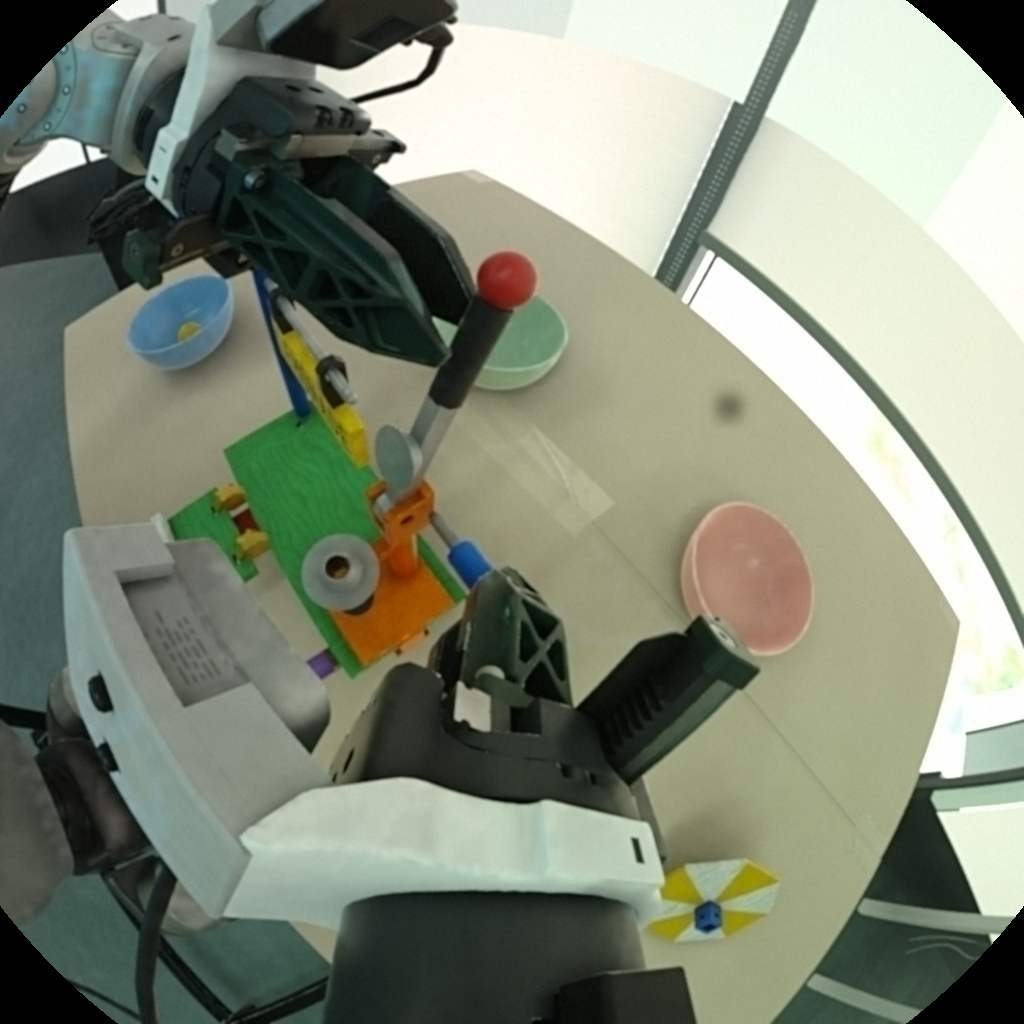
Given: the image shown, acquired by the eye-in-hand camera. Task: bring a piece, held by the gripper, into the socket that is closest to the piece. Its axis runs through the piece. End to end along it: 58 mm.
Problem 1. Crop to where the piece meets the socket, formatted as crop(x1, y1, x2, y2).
crop(370, 450, 470, 550)
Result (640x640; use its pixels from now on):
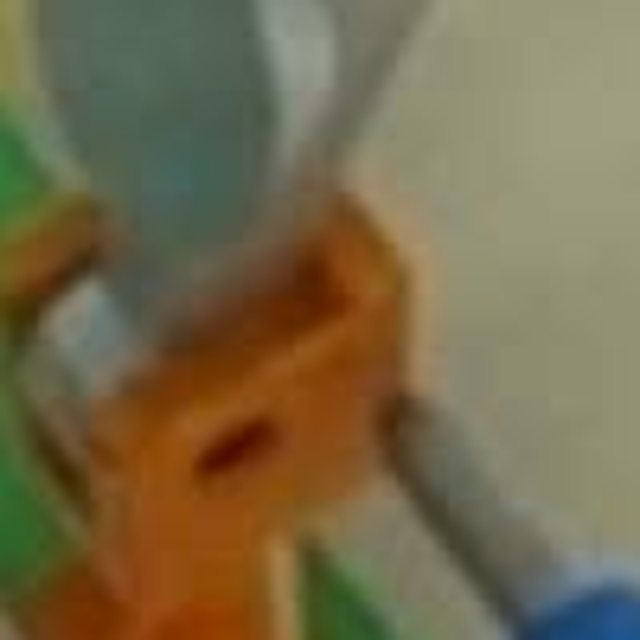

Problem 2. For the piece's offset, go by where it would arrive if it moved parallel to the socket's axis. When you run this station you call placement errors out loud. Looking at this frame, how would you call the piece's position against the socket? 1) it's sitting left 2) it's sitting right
2

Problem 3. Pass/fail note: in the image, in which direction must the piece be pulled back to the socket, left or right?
Left

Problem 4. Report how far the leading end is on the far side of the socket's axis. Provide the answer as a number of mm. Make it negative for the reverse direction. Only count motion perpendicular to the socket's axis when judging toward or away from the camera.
4.4

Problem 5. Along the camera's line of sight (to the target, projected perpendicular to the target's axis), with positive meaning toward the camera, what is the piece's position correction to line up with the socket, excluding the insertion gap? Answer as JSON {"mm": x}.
{"mm": 4.4}

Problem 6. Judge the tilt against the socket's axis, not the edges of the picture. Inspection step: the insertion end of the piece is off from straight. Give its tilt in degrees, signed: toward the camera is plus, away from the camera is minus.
-20.8°

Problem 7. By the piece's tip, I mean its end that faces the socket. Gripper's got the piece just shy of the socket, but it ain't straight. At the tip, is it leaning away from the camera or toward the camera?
Away
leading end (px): x=396, y=410
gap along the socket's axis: 2.7 mm

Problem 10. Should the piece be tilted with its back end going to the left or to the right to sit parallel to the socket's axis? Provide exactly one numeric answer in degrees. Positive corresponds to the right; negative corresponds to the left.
1.2
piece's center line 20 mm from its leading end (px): x=545, y=608
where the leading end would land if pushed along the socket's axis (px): x=373, y=380
